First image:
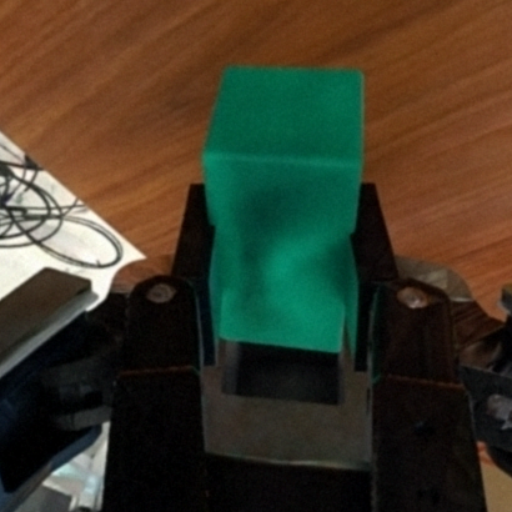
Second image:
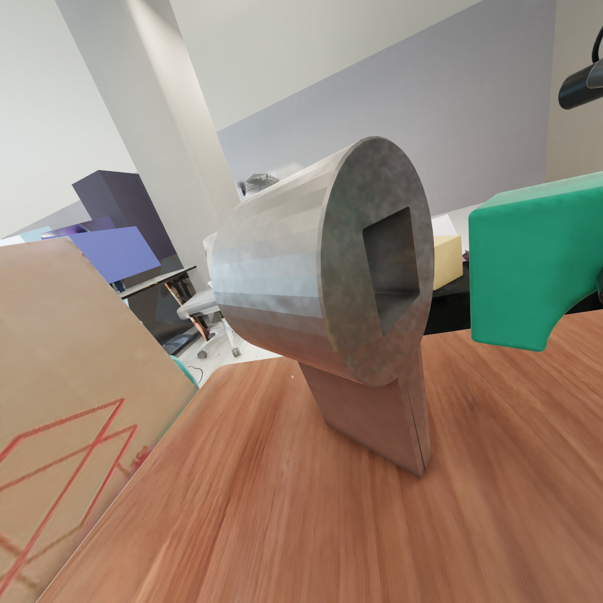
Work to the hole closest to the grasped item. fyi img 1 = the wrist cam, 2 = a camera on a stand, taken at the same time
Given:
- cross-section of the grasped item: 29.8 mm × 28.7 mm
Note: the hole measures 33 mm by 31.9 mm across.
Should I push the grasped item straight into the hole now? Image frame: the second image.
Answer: No. Turn the grasped item 2 degrees counterclockwise, as seen from its back end. Then guide it straight in.
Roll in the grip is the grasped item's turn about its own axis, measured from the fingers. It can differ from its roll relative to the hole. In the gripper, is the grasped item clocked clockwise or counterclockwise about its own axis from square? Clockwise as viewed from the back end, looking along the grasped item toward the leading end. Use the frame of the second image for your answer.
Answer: clockwise
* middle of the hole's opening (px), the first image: (284, 345)
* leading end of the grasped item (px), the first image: (283, 297)
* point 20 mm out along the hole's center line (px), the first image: (283, 301)
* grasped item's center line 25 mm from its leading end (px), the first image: (284, 230)
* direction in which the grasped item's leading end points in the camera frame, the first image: [0.11, 0.73, 0.67]
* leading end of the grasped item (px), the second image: (482, 263)
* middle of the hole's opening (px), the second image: (396, 268)
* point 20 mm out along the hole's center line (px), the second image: (473, 264)
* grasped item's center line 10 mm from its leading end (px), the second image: (539, 261)
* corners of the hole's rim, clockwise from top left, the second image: (361, 229), (409, 205), (420, 293), (383, 338)
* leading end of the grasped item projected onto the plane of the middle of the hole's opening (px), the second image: (396, 268)
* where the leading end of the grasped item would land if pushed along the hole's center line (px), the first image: (284, 345)
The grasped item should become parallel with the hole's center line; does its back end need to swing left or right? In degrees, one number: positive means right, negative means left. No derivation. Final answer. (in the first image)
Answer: -1
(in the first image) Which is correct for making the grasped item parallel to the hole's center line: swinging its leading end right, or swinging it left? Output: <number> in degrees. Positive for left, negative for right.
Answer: -1
